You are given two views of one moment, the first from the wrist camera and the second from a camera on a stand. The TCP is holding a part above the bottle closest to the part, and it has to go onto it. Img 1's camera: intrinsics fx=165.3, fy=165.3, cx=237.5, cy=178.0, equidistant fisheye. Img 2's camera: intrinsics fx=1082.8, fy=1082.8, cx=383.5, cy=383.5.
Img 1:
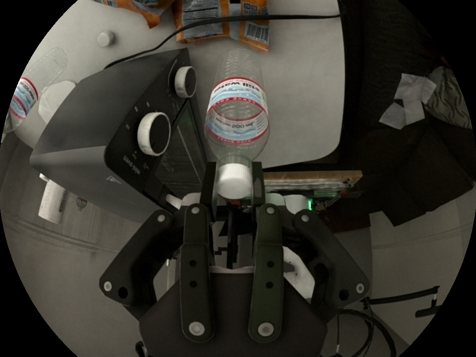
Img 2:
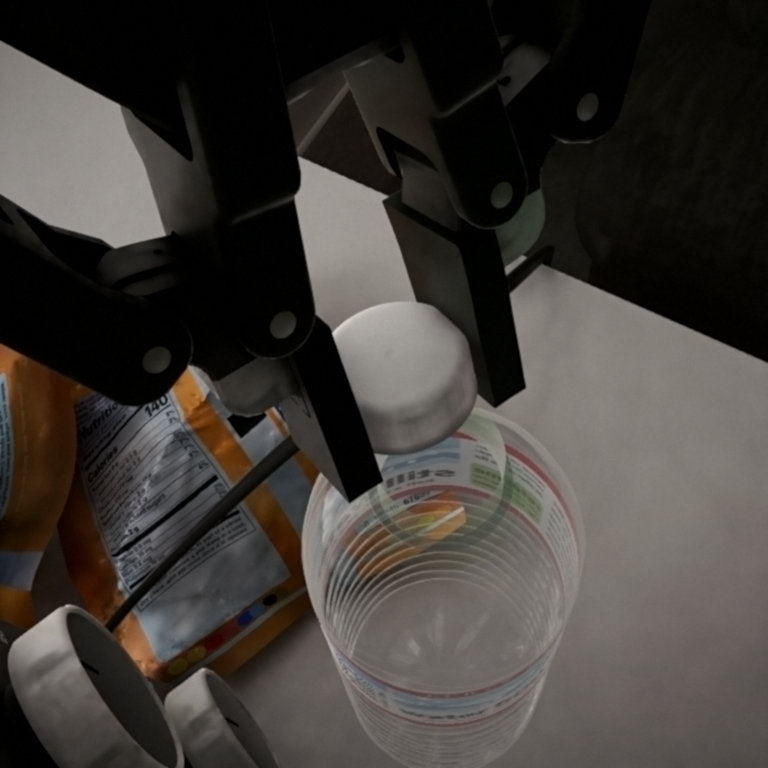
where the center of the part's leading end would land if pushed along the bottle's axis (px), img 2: (406, 434)
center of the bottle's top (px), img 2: (440, 478)
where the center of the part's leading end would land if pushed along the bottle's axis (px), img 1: (235, 156)
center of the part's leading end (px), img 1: (234, 176)
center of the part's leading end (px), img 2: (402, 394)

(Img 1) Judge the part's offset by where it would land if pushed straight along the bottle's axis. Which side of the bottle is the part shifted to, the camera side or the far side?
The camera side, 11.4 mm.

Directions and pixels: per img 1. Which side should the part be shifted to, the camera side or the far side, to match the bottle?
The far side, 11.4 mm.
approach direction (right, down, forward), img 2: [0.06, 0.46, 0.88]
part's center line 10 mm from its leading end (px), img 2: (392, 357)
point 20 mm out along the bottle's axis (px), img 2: (438, 434)

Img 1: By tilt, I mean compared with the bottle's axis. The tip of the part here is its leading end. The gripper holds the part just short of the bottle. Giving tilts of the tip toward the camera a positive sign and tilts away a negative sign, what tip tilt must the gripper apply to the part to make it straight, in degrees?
+15.0°

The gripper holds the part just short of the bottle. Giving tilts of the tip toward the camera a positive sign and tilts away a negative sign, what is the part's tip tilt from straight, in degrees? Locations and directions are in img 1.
-15.0°
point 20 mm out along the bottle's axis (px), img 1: (233, 186)
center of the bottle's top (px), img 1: (235, 164)
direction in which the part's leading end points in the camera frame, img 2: [0.19, 0.64, 0.74]

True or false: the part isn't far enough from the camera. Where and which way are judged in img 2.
False
